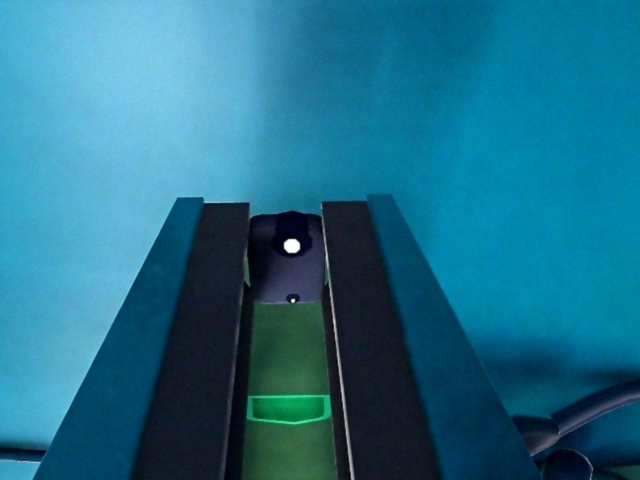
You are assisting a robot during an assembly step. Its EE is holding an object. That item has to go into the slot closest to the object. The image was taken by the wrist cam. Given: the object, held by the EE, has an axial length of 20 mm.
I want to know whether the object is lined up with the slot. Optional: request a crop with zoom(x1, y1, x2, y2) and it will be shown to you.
zoom(150, 140, 460, 450)
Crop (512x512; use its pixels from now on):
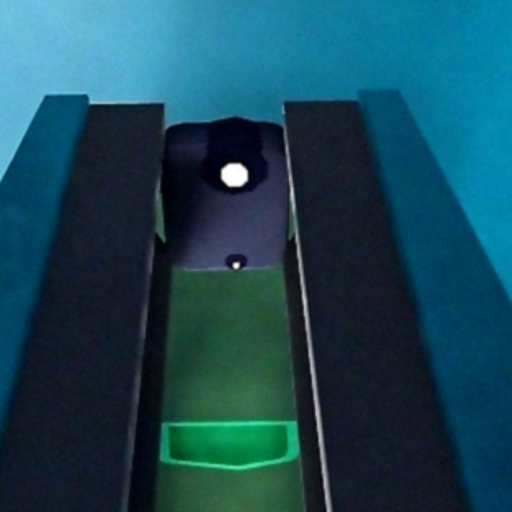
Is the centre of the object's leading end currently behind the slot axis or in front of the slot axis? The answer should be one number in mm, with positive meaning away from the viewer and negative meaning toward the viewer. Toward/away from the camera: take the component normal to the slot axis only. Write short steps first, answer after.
Leading end at [227, 260], slot at [227, 445]
Gap along the axis ≈ 29.5 mm
Pushed straight in, it lands at [226, 447]
Its miss has a component of 2.2 px toward the viewer
Scale that way ≈ 6.19 px/mm
Offset = 2.2 / 6.19 = 0.4 mm
So: -0.4
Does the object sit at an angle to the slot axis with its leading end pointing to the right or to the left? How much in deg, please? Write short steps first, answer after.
Leading end at [227, 260]
10 mm back along its center line: [226, 196]
If it were straight, that would be at [227, 185]
The difference has a component of 1.5 px to the left
At about 9.69 px/mm, that's 1.5 / 9.69 = 0.2 mm
Its back end leans asin(0.2 / 10) = 1° that way, so its leading end points to the right
So: 1 deg right
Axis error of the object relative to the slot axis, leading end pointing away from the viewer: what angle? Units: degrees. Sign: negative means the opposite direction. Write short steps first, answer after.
If it were straight, the object would be seen about 51° from end-on
It's seen about 41° from end-on
Its back end leans 51 - 41 = 10° toward the viewer, so its leading end points away from the viewer
So: 10
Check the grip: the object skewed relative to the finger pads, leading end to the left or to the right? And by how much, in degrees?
0 deg
